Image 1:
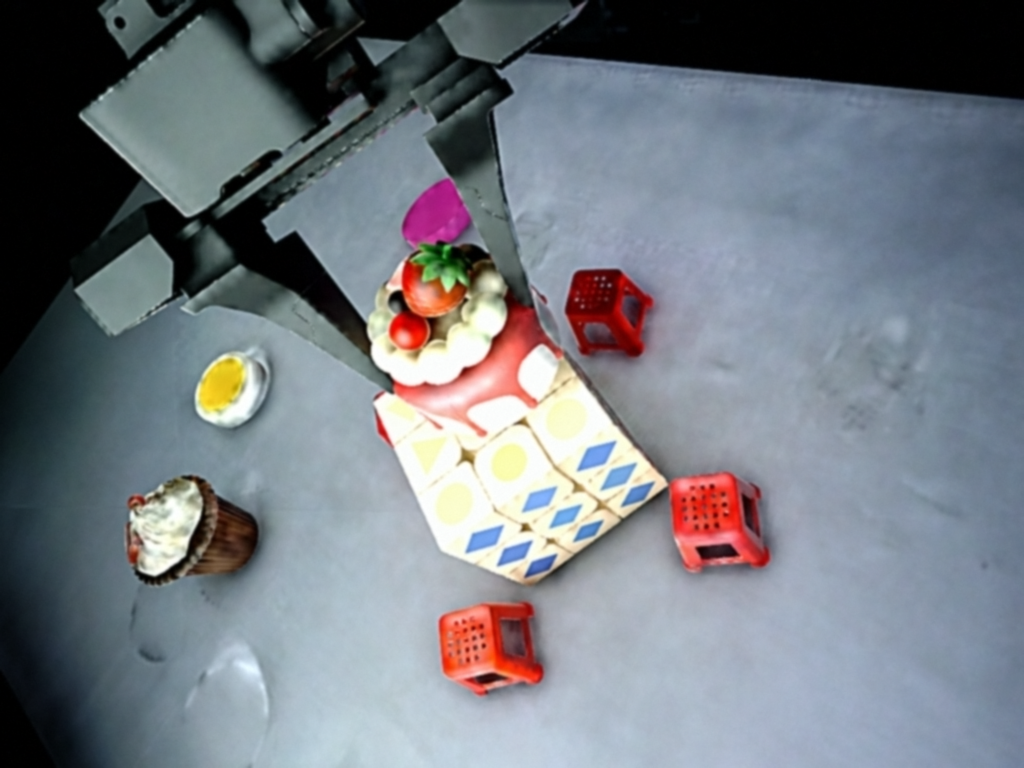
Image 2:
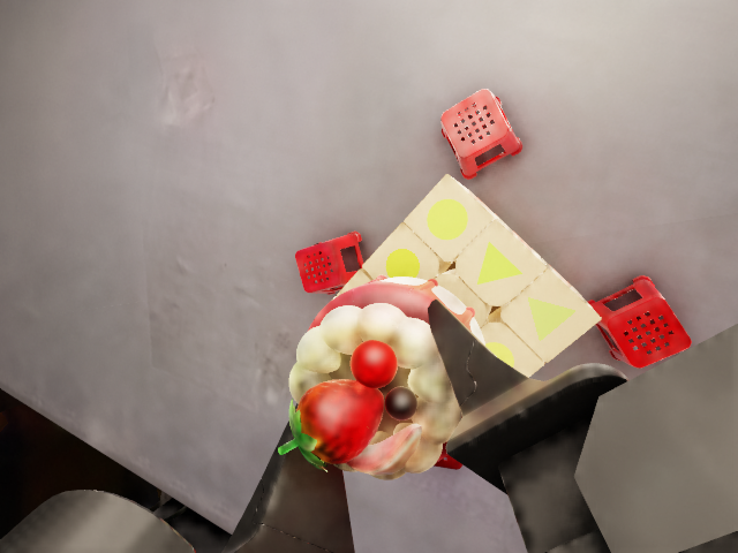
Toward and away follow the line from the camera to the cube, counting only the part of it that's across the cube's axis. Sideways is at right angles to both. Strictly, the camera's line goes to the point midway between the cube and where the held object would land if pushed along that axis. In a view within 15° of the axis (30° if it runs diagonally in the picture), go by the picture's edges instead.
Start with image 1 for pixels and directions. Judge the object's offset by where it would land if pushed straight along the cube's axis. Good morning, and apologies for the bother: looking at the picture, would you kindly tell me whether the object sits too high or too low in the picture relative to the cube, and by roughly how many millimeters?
Too high, by 19 mm
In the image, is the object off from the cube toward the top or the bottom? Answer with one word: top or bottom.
top
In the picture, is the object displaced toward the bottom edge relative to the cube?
No
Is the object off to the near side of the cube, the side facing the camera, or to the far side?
near
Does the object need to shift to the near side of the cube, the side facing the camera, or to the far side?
far
